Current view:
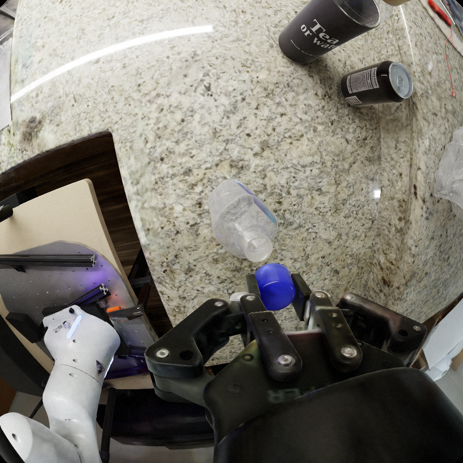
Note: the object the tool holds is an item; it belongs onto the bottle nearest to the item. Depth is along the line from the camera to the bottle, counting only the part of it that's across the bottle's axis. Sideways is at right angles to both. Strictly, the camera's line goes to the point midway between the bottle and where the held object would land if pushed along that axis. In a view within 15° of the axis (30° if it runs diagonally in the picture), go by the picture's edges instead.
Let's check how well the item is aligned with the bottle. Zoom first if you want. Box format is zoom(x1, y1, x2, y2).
zoom(220, 210, 320, 310)
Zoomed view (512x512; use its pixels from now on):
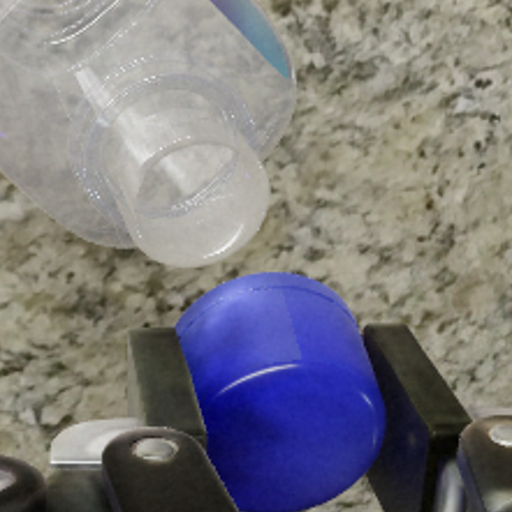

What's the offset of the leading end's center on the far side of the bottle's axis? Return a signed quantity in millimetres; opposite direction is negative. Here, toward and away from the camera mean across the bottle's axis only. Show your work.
Leading end at [262, 353], bottle at [198, 202]
Gap along the axis ≈ 24.2 mm
Pushed straight on, it lands at [220, 276]
Its miss has a component of 75.5 px away from the camera
Scale that way ≈ 4.88 px/mm
Offset = 75.5 / 4.88 = 15.5 mm
Answer: 15.5

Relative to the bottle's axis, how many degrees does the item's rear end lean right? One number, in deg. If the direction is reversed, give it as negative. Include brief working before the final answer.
Leading end at [262, 353]
20 mm back along its center line: [283, 435]
If it were straight, that would be at [304, 430]
The difference has a component of 20.8 px left
At about 7.04 px/mm, that's 20.8 / 7.04 = 3.0 mm
Its rear end leans asin(3.0 / 20) = 9° that way, so its leading end points right
Answer: -9
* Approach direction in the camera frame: [-0.15, -0.37, 0.92]
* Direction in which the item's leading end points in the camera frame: [0.00, -0.41, 0.91]
